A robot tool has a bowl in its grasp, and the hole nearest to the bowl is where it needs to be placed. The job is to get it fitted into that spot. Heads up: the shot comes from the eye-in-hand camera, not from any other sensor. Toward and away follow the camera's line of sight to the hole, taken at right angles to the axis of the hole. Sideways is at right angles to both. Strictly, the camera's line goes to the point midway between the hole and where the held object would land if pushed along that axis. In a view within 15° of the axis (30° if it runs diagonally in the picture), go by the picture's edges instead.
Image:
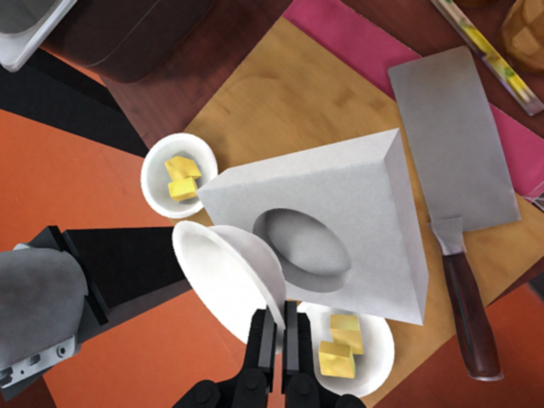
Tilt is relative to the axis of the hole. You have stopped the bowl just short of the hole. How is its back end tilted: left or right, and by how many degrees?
Left, 8°

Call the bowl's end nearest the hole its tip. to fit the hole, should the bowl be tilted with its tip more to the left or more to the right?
left

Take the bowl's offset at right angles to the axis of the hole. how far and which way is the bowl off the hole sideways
19.4 mm left

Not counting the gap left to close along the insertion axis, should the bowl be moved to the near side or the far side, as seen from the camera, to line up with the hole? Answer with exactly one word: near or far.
near

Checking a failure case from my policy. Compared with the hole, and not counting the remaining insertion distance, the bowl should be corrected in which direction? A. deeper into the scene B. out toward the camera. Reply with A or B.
B

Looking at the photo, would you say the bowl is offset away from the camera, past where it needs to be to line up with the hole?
Yes
